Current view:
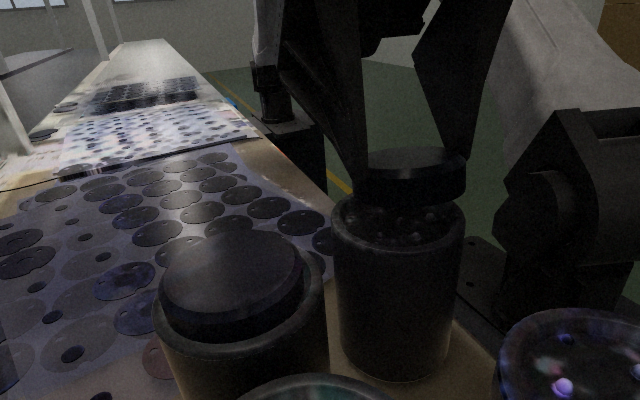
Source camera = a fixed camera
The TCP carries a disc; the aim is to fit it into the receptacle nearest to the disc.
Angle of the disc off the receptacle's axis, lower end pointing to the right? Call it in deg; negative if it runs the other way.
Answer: 5
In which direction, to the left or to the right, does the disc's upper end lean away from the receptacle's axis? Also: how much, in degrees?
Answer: 5° left
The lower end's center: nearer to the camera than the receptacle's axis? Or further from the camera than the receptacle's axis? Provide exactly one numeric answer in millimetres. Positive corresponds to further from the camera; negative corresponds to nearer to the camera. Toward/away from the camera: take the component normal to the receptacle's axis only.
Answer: 3.4
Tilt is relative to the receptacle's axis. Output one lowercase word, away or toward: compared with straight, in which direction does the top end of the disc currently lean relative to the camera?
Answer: away
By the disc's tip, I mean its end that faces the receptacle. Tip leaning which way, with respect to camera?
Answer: Toward the camera.
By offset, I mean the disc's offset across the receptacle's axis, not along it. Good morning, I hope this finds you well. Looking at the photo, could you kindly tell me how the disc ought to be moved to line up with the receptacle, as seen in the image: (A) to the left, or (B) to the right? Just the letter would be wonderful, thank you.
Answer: A
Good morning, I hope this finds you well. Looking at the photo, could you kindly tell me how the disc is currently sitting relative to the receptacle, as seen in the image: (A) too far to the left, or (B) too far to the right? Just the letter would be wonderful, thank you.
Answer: B
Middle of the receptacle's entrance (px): x=395, y=212
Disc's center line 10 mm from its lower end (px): x=406, y=170
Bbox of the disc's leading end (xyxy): [353, 173, 465, 208]
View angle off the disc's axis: 72°
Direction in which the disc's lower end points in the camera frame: [0.12, 0.94, 0.32]
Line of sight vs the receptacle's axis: 59°
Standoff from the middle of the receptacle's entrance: 13.1 mm
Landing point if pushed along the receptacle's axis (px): x=406, y=210
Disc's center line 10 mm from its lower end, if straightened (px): x=408, y=171
